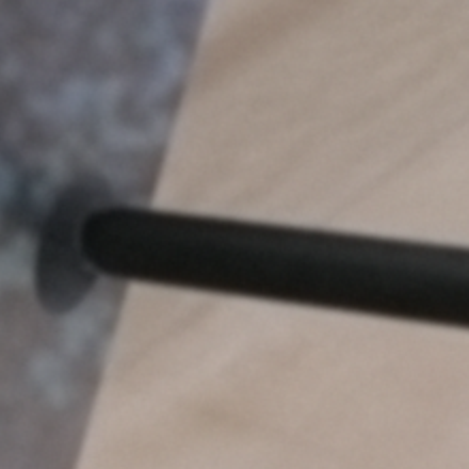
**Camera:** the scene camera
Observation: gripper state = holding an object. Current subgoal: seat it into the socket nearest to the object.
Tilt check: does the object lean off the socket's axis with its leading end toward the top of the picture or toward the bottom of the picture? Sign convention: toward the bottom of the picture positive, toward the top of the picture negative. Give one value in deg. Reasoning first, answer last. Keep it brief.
Leading end at (83, 237)
20 mm back along its center line: (358, 273)
If it were straight, that would be at (345, 322)
The difference has a component of 51.1 px toward the top of the picture
At about 15.47 px/mm, that's 51.1 / 15.47 = 3.3 mm
Its tail end leans asin(3.3 / 20) = 9° that way, so its leading end points toward the bottom of the picture
Answer: 9
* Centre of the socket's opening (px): (75, 243)
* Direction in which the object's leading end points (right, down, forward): [-0.89, -0.13, 0.43]
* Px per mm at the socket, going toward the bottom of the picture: 15.1
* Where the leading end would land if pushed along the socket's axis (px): (75, 235)
